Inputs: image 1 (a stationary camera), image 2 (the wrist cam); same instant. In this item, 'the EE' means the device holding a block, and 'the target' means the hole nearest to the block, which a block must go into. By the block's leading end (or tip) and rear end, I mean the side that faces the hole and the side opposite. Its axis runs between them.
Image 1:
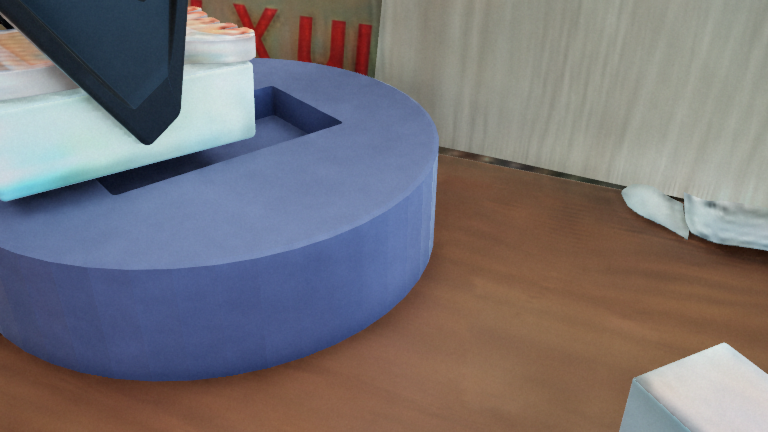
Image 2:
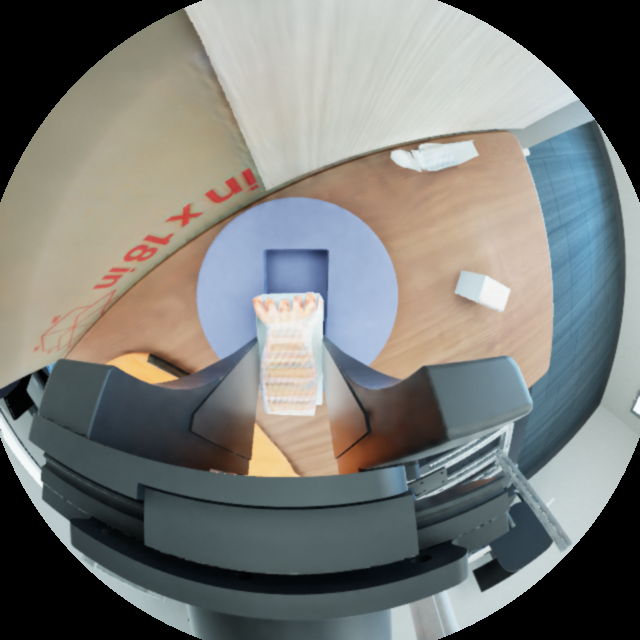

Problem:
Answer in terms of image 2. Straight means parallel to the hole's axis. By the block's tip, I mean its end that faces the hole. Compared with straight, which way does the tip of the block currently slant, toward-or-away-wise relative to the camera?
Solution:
Away from the camera
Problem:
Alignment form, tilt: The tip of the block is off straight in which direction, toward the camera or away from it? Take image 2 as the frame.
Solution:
The tip is off straight by 3° away from the camera.
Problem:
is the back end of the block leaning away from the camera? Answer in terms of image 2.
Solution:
no
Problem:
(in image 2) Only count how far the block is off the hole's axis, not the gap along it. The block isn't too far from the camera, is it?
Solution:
Yes, it is.
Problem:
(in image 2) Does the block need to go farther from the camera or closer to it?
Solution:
Closer to the camera, by 25.5 mm.
